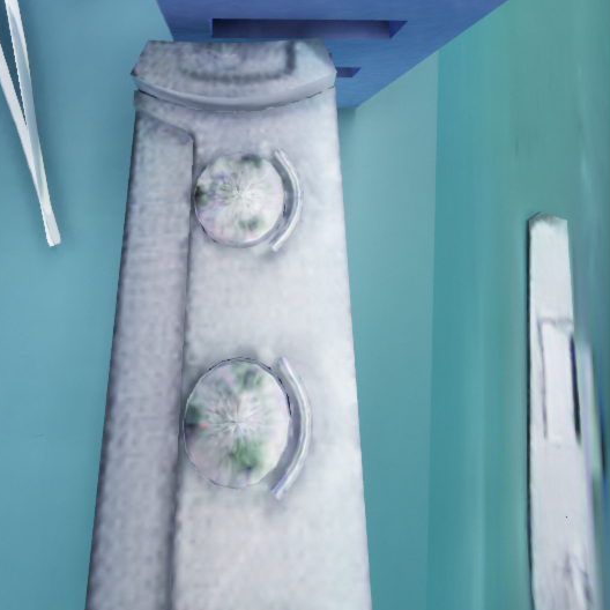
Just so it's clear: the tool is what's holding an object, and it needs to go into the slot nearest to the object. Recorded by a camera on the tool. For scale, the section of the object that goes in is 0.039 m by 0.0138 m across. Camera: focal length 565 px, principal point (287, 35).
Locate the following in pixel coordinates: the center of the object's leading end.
(236, 53)
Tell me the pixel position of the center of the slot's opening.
(305, 29)
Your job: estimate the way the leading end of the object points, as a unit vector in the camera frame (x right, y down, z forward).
[-0.03, -0.89, 0.46]
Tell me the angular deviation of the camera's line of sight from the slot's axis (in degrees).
74°
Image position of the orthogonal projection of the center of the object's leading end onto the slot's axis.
(306, 54)
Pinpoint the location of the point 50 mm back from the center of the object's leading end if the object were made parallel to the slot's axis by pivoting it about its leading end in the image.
(234, 321)
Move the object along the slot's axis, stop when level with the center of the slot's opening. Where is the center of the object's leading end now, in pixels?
(236, 29)
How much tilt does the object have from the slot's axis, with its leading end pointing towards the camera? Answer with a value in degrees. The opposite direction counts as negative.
-12
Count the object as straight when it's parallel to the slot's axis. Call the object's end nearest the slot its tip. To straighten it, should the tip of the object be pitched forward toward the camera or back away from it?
The tip should be pitched forward toward the camera.
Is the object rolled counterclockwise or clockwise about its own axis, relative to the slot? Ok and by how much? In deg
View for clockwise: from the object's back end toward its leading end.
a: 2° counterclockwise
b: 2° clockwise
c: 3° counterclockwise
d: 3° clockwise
c
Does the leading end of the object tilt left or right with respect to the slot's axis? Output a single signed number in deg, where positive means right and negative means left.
0
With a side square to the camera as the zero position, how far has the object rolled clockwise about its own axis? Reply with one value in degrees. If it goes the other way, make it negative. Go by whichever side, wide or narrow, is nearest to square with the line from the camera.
-4
